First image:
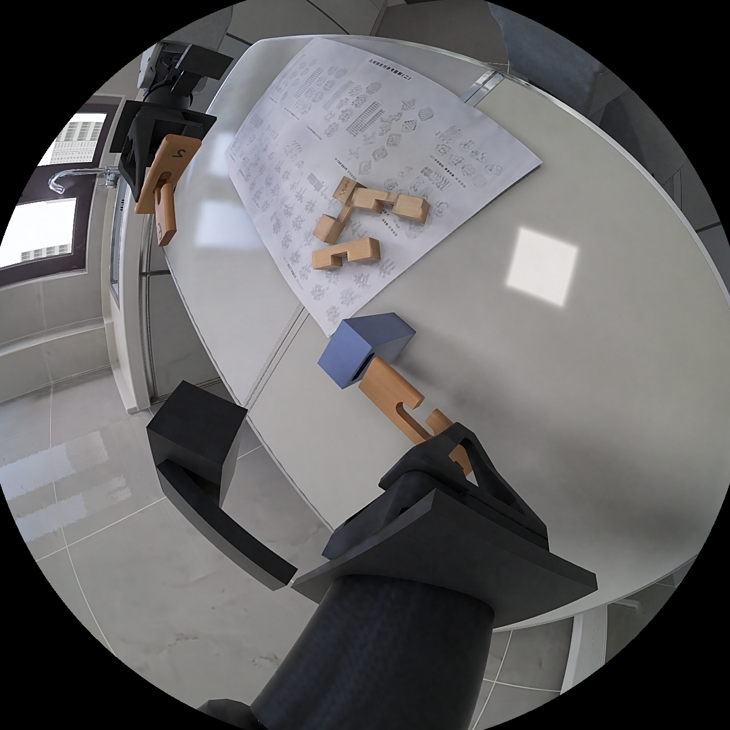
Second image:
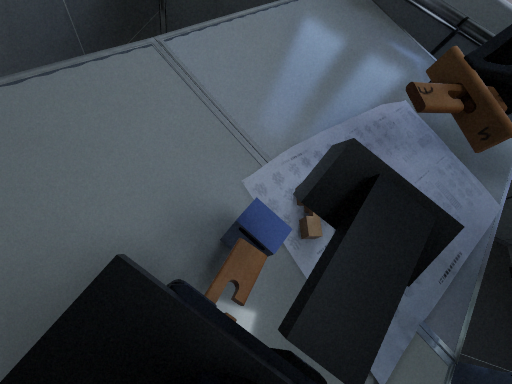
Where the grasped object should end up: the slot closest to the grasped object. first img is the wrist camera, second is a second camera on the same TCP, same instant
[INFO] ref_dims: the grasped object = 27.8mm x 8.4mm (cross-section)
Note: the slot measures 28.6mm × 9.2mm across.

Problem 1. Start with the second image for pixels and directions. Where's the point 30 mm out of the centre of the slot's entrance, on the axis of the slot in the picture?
x=228, y=267
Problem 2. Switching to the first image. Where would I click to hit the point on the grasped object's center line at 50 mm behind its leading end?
x=422, y=423
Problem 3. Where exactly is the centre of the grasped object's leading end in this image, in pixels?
x=369, y=372
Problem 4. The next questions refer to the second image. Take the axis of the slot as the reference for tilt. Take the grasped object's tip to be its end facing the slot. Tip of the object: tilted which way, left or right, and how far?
8.3° to the left
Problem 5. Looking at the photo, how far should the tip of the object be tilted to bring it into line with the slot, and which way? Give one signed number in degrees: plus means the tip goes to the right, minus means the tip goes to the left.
8.3°
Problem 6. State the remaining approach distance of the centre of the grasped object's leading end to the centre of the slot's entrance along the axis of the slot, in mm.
7.9 mm
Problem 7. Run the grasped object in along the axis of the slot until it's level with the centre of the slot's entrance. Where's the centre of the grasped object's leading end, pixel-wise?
x=258, y=241
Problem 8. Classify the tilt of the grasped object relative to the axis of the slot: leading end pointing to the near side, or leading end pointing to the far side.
far side
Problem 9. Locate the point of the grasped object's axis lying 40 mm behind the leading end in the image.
x=227, y=293
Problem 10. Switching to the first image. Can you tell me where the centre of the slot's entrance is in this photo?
x=362, y=367
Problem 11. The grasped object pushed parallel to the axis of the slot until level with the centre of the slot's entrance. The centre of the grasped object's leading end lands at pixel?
x=361, y=364
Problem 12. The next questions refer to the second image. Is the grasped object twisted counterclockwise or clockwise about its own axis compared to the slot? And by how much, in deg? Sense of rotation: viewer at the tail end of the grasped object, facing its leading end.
counterclockwise, 0.3°
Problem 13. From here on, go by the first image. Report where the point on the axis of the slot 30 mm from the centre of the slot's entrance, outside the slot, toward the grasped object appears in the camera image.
x=392, y=396
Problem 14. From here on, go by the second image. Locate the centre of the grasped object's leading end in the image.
x=252, y=248
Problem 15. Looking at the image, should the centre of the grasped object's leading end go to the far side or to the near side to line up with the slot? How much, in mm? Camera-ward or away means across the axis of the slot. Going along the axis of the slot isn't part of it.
far side, 6.1 mm
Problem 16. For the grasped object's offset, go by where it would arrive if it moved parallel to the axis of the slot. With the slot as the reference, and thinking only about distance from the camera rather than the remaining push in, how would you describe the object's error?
Closer to the camera than the target
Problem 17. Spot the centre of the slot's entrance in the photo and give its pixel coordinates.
x=251, y=239
